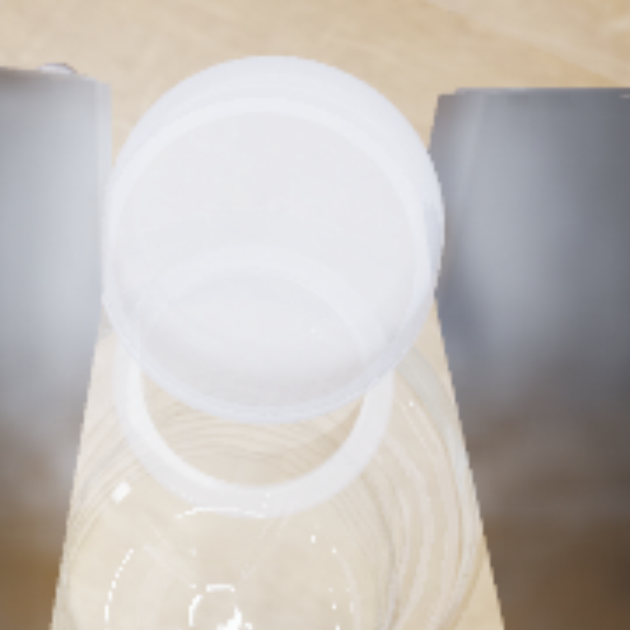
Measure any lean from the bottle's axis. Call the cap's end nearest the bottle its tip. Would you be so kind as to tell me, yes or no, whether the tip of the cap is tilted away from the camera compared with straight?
Yes
